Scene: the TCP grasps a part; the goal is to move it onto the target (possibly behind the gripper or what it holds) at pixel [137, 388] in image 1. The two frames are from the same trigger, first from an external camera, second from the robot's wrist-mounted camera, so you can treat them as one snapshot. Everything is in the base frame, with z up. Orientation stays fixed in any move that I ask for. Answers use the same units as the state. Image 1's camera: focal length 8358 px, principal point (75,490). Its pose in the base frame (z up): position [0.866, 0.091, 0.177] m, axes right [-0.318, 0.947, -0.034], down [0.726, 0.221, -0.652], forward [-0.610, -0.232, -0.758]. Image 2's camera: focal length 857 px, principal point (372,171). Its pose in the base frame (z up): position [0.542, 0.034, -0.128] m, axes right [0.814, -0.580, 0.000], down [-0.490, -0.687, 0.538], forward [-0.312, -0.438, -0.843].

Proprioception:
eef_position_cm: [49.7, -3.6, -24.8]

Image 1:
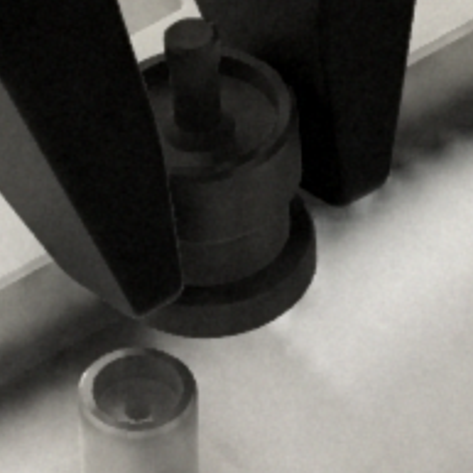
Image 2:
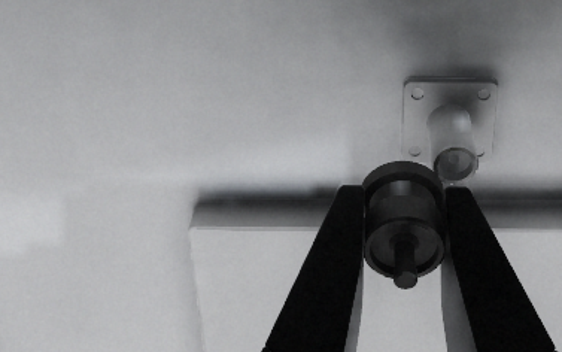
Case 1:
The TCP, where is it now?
[49.7, -3.6, -24.8]
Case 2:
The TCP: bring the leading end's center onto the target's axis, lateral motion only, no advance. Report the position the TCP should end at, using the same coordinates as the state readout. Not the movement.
[50.7, -3.8, -24.8]
